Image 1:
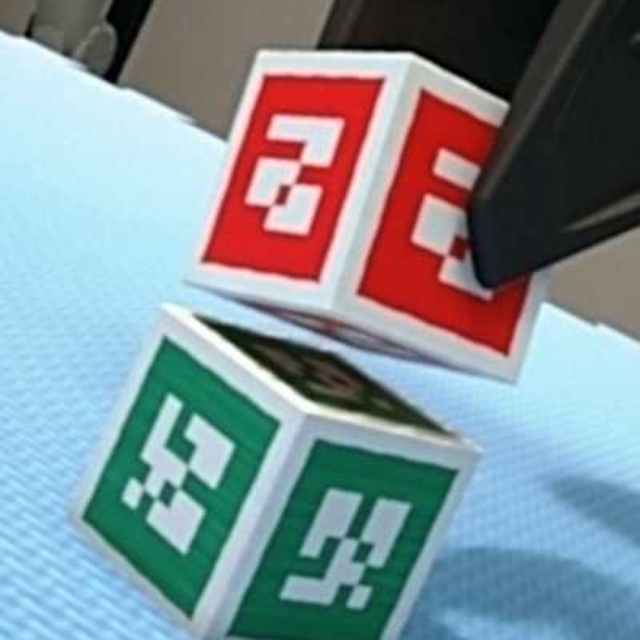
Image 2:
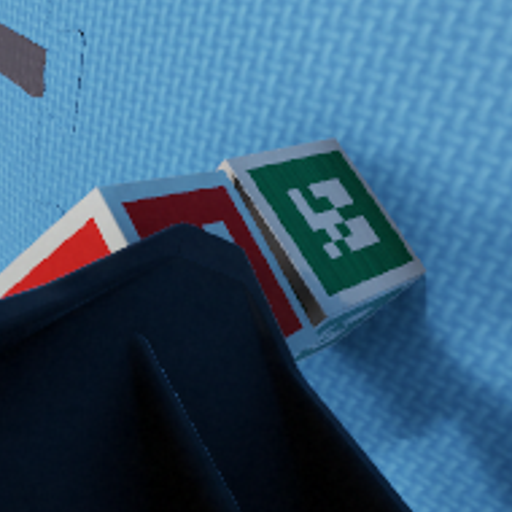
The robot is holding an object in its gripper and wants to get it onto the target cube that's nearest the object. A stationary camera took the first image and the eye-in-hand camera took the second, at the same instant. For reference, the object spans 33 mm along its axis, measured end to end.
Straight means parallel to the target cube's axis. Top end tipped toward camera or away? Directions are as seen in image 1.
away
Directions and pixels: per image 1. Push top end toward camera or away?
toward
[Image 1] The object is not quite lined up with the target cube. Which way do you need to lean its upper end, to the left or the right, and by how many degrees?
To the right, 7°
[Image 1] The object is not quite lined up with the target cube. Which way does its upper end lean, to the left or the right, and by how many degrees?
To the left, 7°
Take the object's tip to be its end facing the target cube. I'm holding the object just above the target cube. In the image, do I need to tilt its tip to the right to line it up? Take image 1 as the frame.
No
